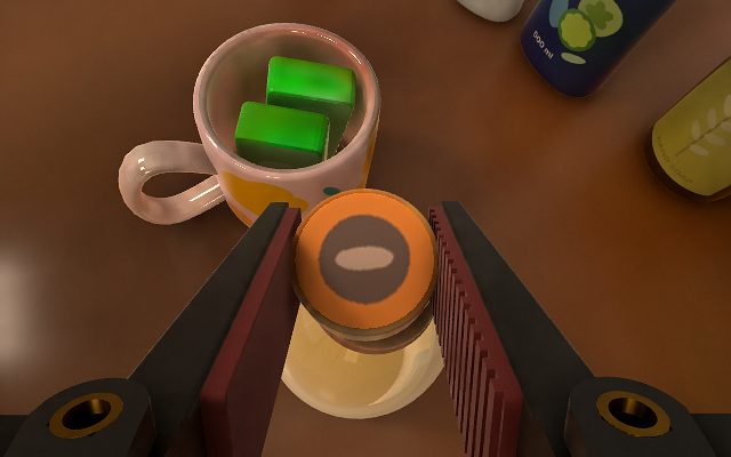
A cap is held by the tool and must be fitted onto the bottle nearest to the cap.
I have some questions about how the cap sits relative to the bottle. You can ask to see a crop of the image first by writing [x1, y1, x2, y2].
[170, 127, 500, 457]
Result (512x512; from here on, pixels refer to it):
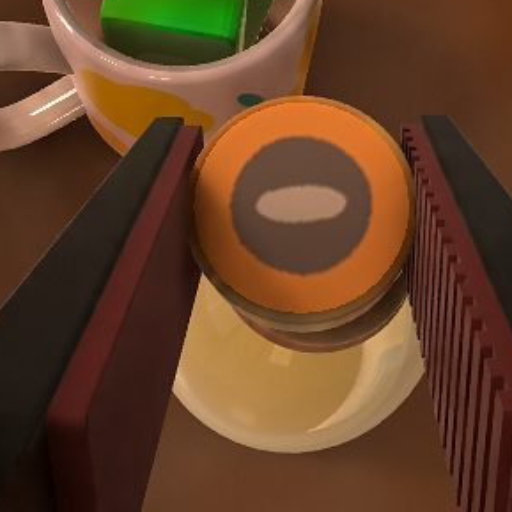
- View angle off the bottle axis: 15°
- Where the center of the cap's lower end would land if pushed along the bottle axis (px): (295, 241)
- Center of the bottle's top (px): (320, 242)
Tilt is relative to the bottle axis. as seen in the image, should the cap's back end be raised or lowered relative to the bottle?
it should be raised.
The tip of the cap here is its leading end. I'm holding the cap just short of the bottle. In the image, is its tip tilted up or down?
Up
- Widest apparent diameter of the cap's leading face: 214 px
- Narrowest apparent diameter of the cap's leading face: 209 px
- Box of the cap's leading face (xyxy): [195, 122, 408, 331]
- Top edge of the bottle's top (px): (319, 148)
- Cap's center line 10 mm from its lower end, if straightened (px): (308, 204)
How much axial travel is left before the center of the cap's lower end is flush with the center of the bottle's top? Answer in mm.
Can't tell exactly from nearly end-on: about 10 to 24 mm. A look from the side would help.
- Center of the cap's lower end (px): (302, 222)
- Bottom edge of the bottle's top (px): (320, 345)
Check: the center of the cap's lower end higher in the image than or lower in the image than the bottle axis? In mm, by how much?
0.1 mm higher
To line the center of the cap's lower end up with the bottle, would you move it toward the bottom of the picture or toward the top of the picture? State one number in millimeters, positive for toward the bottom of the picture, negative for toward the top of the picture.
+0.1
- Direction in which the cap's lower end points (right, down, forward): [0.01, 0.27, 0.96]
